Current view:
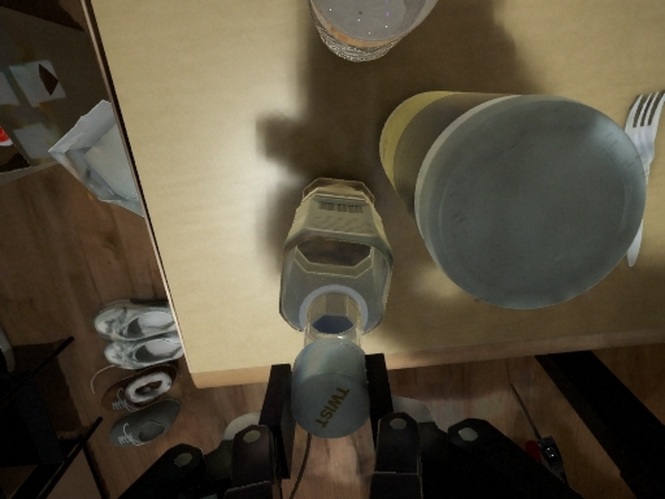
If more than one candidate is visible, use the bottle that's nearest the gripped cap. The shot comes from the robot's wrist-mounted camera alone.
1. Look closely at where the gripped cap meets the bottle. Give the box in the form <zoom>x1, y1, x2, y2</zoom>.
<zoom>270, 280, 410, 420</zoom>
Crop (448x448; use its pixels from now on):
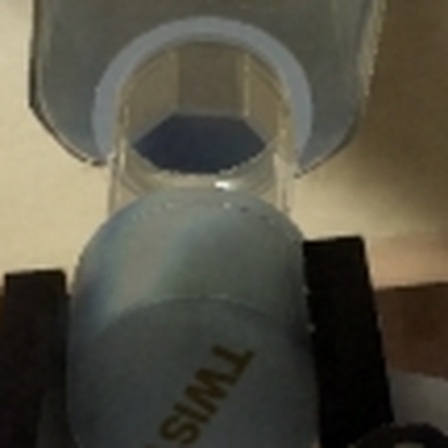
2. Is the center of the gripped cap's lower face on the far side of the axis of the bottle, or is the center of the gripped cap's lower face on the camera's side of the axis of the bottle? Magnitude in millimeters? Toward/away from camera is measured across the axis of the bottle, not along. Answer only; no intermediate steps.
far side, 8 mm
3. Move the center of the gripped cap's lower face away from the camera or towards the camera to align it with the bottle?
towards
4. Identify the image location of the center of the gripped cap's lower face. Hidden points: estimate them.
[196, 295]
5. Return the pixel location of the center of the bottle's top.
[201, 190]
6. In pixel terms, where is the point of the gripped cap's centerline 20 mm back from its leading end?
[194, 398]
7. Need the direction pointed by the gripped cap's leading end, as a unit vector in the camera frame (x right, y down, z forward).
[0.01, -0.32, 0.95]
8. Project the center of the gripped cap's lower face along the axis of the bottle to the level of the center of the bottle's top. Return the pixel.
[197, 239]
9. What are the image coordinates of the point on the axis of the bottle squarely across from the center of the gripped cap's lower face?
[200, 243]
